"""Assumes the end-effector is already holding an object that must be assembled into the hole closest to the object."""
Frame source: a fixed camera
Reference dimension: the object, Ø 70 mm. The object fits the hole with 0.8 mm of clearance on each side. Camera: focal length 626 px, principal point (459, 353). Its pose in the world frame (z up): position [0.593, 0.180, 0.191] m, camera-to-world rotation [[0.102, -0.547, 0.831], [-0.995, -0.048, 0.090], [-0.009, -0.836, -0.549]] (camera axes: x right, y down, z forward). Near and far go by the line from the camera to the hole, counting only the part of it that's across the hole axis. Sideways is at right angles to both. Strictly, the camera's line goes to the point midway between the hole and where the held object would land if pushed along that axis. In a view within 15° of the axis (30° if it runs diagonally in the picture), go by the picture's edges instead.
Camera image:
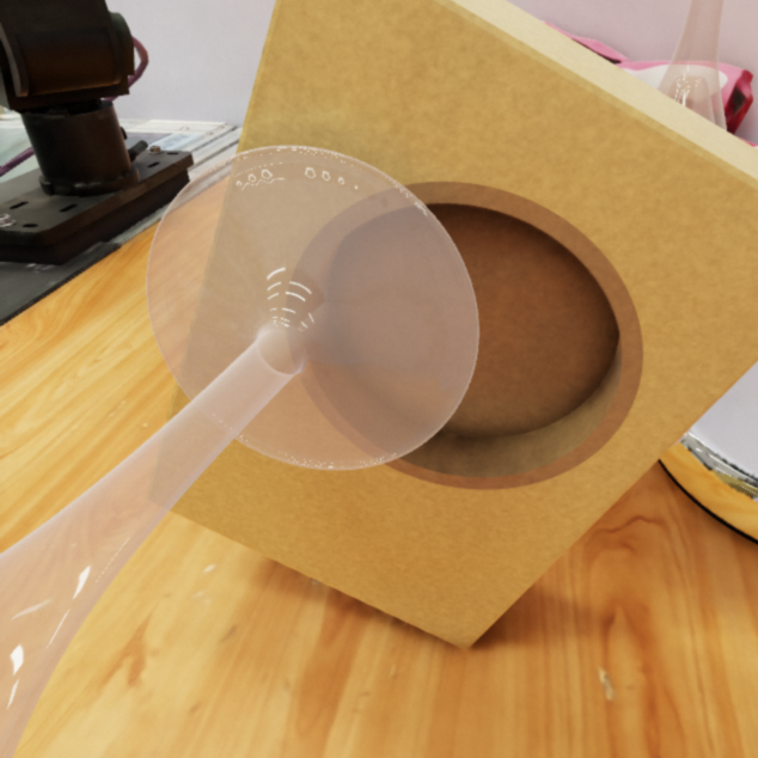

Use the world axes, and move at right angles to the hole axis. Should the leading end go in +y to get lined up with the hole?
no
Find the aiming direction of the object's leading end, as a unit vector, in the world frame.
[0.99, -0.04, -0.17]
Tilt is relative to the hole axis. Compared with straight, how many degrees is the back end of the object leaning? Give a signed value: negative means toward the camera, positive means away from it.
-10°
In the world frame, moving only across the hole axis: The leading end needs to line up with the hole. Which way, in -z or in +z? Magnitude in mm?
12.2 mm -z
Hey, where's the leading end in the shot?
(311, 322)
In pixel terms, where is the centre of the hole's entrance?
(456, 358)
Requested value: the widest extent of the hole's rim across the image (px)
325
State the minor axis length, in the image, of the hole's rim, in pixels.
266
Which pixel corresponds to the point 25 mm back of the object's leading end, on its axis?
(259, 373)
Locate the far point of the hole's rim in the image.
(393, 455)
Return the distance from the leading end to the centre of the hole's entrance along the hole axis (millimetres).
9.6
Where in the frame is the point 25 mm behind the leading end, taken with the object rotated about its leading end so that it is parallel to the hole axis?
(257, 393)
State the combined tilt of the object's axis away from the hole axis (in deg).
10
